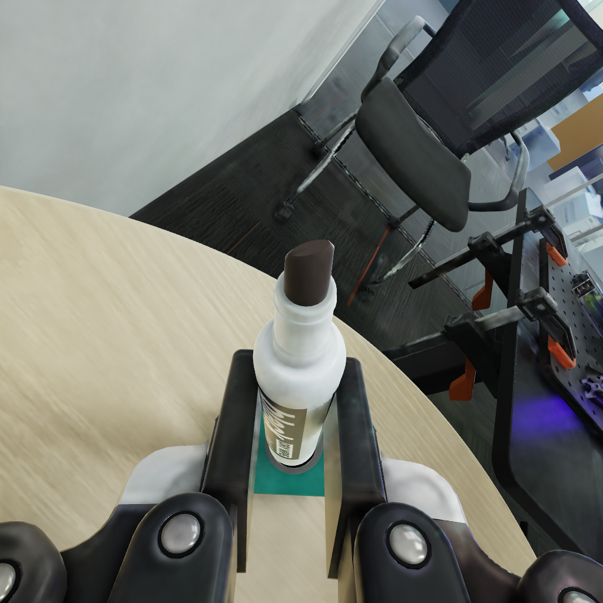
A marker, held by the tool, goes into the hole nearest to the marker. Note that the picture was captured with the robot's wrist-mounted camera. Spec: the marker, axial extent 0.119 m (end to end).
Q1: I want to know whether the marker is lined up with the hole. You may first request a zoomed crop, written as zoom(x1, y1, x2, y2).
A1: zoom(240, 370, 360, 490)
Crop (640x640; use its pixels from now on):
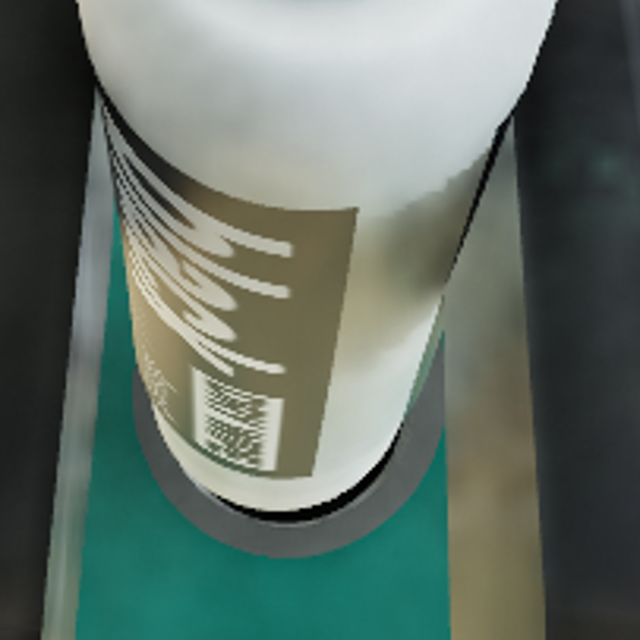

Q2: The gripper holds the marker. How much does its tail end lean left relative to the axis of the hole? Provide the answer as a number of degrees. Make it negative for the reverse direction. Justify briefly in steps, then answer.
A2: Leading end at x=279, y=373
50 mm back along its center line: x=298, y=195
If it were straight, that would be at x=280, y=318
The difference has a component of 16.8 px right
At about 20.12 px/mm, that's 16.8 / 20.12 = 0.8 mm
Its tail end leans asin(0.8 / 50) = 1° that way, so its leading end points left
So: -1

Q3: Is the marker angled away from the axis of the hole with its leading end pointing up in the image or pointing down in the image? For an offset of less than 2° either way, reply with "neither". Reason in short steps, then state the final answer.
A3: Leading end at x=279, y=373
50 mm back along its center line: x=298, y=195
If it were straight, that would be at x=280, y=318
The difference has a component of 124.0 px up in the image
At about 20.85 px/mm, that's 124.0 / 20.85 = 5.9 mm
Its tail end leans asin(5.9 / 50) = 7° that way, so its leading end points down in the image
So: Down

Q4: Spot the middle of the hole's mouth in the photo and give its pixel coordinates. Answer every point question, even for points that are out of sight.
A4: x=290, y=386

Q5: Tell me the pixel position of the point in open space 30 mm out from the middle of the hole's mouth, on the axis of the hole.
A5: x=292, y=364

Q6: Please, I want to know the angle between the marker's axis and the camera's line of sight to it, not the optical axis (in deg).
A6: 10

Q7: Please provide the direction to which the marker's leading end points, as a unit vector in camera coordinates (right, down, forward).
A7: [-0.04, 0.50, 0.86]

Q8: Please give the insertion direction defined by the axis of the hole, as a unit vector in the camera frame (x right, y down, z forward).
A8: [-0.02, 0.39, 0.92]

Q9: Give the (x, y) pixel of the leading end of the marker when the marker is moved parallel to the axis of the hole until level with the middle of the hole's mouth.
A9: x=279, y=384
